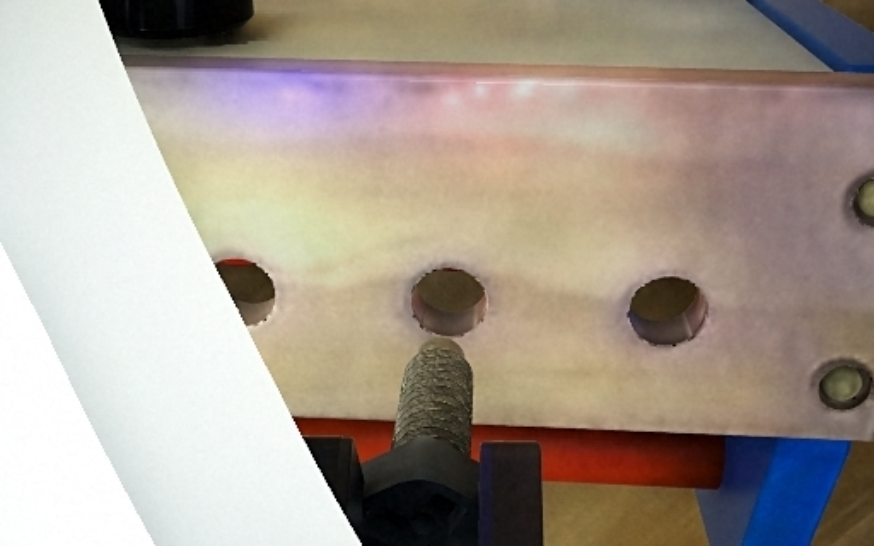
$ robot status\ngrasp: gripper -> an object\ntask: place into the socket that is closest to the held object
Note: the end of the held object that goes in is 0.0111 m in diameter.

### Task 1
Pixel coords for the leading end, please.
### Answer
(440, 357)
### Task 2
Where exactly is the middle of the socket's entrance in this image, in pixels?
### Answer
(448, 303)
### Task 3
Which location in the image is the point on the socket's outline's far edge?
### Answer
(444, 336)
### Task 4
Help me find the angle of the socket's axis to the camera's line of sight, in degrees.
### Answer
25.9
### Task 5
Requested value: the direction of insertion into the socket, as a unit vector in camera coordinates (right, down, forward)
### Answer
[0.06, -0.41, 0.91]
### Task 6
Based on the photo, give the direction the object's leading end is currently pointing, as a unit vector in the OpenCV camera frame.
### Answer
[0.05, -0.37, 0.93]
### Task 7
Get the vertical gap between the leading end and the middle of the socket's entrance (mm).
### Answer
22
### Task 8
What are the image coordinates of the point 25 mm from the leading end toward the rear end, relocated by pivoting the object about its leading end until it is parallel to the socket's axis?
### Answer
(430, 440)
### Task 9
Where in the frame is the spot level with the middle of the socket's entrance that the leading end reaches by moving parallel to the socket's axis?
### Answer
(447, 301)
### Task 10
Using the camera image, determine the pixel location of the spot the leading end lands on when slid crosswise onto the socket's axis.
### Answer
(441, 360)
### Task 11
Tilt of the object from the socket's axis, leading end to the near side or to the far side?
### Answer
Far side
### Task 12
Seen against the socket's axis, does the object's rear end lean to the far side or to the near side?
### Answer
Near side
